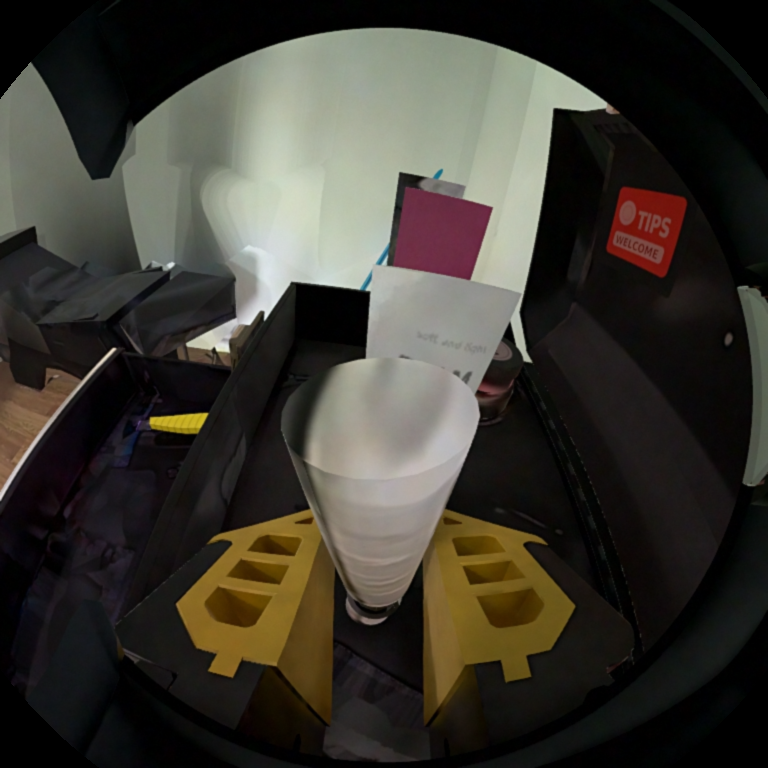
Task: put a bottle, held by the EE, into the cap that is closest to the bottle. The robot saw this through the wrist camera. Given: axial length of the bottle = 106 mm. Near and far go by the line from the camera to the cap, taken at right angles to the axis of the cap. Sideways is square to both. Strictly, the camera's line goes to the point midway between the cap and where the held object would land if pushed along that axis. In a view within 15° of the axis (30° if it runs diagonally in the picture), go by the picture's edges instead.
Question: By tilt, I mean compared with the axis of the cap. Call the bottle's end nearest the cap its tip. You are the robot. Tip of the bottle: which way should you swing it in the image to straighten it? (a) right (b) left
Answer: b

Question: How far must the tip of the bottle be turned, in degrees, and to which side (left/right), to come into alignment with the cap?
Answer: 7 degrees, left
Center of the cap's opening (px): (374, 593)
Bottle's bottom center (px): (375, 592)
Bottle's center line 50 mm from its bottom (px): (377, 548)
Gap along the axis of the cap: 4 mm
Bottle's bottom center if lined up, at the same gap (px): (375, 591)
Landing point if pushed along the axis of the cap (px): (374, 594)
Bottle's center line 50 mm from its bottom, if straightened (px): (399, 549)
